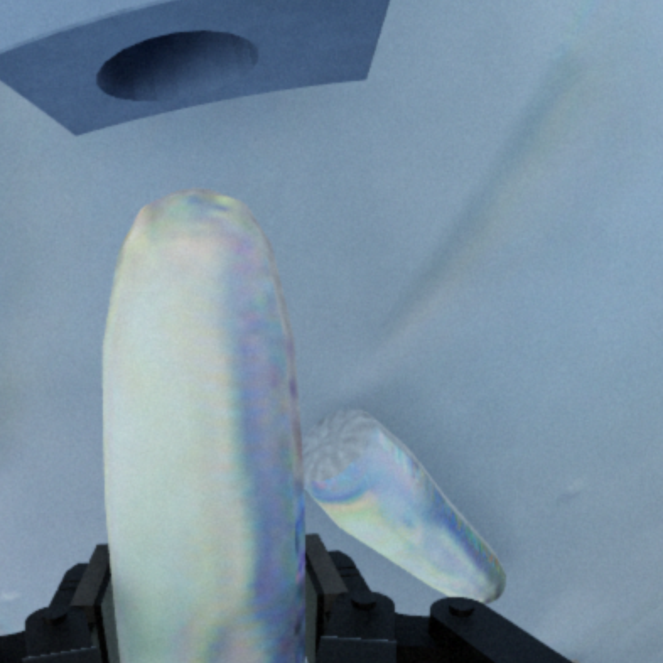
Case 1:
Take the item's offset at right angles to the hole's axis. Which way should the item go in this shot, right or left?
It should go right.
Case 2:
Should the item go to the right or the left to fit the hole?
It should go to the right.
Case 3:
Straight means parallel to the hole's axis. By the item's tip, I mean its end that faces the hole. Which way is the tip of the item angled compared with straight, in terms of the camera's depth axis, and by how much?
Away from the camera, 6°
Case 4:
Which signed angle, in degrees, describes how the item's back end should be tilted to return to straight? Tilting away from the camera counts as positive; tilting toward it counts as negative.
+6°
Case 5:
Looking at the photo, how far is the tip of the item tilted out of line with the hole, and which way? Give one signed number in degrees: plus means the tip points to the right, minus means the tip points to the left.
7°
